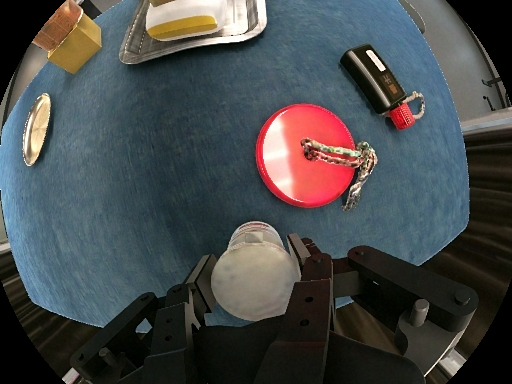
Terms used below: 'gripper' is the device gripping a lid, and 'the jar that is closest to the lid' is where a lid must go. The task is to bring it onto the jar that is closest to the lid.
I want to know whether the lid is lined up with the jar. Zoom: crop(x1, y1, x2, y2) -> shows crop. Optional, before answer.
crop(200, 210, 350, 360)
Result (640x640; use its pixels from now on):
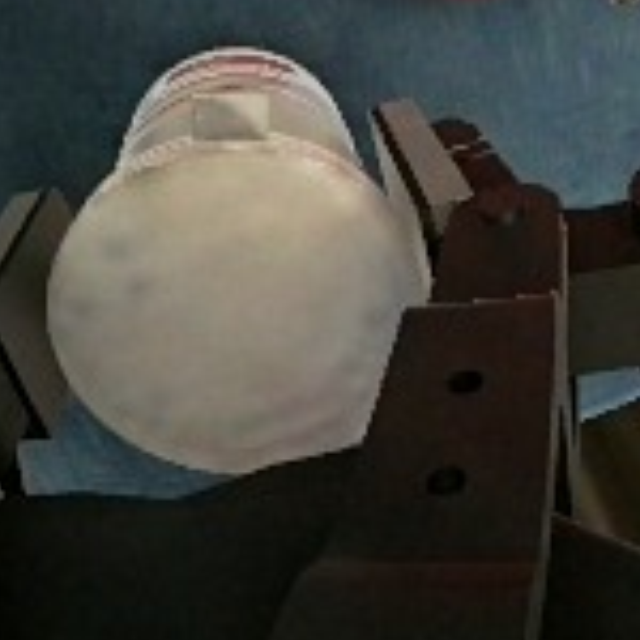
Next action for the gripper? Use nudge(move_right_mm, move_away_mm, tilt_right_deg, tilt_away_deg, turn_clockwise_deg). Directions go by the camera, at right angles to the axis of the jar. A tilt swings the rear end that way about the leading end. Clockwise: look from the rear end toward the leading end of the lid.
nudge(0.5, 0.9, 3, 4, 0)
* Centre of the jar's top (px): (240, 233)
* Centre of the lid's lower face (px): (239, 297)
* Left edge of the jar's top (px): (100, 234)
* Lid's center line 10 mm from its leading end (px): (236, 330)
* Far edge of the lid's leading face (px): (243, 437)
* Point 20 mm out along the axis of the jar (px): (242, 289)
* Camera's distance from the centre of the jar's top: 14.0 cm
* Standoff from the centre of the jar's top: 23.9 mm
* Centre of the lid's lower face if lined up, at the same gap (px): (242, 302)
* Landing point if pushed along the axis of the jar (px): (237, 228)
